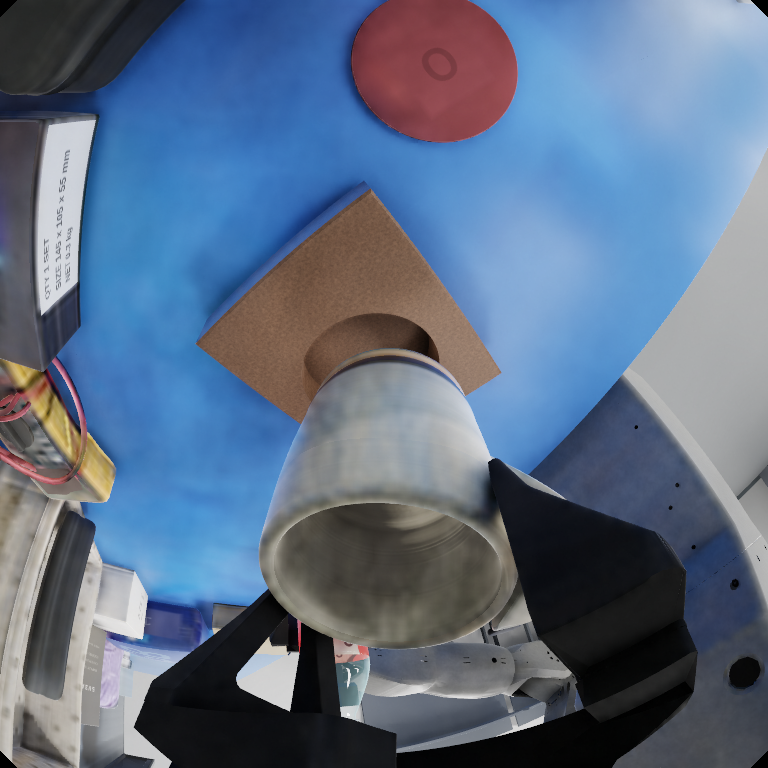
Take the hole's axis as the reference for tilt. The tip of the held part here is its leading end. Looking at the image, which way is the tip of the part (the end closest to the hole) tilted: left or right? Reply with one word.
right
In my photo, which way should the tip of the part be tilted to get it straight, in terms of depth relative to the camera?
Toward the camera
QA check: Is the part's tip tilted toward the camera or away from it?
The tip is tilted 19° away from the camera.
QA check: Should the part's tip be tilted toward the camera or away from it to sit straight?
The tip should be tilted 19° toward the camera.
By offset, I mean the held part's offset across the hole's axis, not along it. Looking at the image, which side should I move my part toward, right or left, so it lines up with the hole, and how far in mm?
Left, 4 mm
